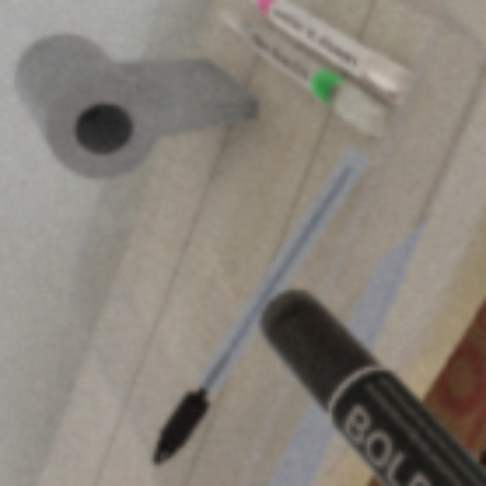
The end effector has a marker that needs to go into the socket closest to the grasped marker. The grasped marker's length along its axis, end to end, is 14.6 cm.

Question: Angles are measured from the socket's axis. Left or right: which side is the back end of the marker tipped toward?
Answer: Right
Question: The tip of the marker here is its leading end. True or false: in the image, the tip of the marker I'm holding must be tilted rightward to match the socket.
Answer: True
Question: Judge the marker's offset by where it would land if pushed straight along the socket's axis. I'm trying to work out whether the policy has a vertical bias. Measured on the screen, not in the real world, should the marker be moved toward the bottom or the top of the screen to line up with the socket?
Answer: Bottom
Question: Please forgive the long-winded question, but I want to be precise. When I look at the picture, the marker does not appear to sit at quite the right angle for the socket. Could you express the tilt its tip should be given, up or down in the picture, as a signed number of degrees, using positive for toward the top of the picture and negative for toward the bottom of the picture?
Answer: -9°
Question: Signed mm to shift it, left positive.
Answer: 3.2 mm
